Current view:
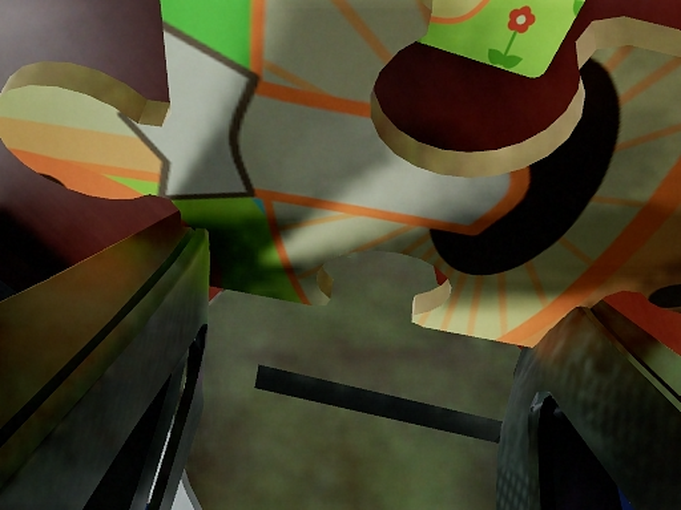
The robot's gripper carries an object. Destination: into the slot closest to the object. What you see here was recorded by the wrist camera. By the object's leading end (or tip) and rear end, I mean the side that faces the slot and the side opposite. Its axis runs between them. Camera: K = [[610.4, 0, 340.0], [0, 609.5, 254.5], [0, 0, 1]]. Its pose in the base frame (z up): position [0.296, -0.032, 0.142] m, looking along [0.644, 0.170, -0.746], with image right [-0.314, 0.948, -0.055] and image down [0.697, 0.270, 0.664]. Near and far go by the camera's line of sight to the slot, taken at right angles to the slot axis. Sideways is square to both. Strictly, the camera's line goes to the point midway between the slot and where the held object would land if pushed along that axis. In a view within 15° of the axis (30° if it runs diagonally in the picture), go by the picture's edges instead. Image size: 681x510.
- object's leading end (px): [368, 306]
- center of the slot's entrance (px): [390, 406]
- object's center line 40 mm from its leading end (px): [515, 14]
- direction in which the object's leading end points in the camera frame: [-0.17, 0.49, 0.85]
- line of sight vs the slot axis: 40 deg
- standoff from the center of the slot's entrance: 27.1 mm
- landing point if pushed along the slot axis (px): [303, 429]
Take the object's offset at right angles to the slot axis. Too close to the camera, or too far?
Too close.
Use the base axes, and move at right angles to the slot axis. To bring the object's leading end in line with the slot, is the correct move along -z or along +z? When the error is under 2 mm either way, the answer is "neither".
-z
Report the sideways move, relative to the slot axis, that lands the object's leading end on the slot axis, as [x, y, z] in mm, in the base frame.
[0.0, 13.3, -7.3]
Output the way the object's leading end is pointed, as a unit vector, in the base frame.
[0.95, 0.12, -0.30]
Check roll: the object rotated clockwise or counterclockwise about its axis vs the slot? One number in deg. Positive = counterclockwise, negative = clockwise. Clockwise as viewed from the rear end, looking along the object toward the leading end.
0
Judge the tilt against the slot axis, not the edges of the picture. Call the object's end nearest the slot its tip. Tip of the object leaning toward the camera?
No
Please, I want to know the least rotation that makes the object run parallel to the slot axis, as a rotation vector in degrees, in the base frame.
[0, -17, -7]
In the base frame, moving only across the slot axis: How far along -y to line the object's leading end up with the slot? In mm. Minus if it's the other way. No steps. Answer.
-13.3
